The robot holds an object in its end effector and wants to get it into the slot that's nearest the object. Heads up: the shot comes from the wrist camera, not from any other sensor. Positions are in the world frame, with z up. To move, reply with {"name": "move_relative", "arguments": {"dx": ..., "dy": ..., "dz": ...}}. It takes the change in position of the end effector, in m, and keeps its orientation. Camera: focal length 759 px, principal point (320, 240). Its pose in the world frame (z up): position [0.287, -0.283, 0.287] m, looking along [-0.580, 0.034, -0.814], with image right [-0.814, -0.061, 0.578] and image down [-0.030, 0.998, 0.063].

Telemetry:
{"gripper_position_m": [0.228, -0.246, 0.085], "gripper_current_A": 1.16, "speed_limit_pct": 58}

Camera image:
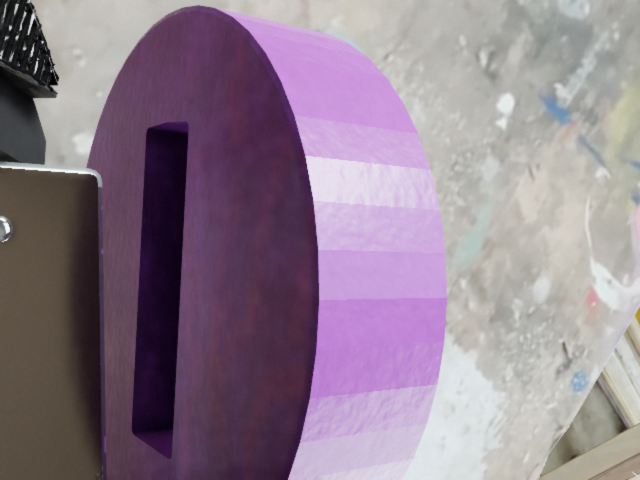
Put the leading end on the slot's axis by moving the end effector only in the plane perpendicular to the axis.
{"name": "move_relative", "arguments": {"dx": 0.000, "dy": -0.012, "dz": 0.001}}
